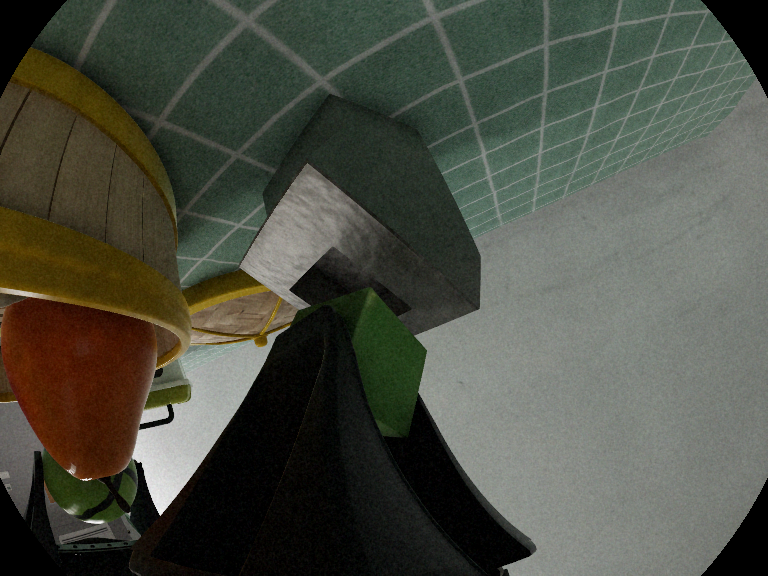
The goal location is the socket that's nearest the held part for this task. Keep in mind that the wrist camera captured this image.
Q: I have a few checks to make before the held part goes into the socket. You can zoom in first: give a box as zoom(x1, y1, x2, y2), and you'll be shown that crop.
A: zoom(180, 110, 520, 450)
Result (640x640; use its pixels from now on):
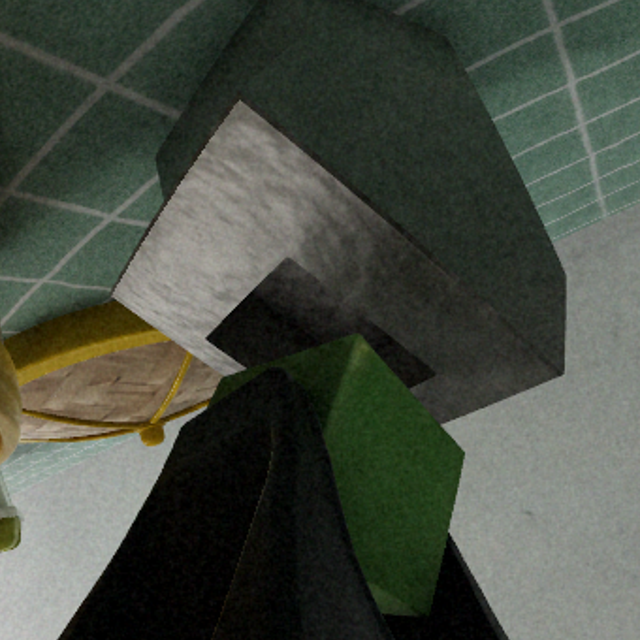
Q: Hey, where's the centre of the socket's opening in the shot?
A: (312, 355)
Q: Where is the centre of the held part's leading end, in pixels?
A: (341, 413)
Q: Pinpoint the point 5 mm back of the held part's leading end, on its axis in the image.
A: (333, 435)
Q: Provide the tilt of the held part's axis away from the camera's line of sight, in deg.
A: 58°
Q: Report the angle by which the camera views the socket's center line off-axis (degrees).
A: 55°
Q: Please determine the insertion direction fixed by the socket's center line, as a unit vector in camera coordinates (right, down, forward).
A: [0.24, -0.73, 0.64]
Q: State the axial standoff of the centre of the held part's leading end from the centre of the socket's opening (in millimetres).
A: 14 mm
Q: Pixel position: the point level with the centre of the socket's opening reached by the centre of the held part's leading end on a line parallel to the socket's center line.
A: (362, 354)
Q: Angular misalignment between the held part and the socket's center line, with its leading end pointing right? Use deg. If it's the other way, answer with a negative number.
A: +1
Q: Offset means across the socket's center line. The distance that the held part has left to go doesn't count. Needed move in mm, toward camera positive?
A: -6 mm
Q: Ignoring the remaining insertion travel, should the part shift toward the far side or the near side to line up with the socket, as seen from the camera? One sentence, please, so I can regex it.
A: It should shift toward the far side.
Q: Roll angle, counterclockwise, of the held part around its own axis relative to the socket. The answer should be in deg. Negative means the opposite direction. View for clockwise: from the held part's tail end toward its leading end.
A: -14
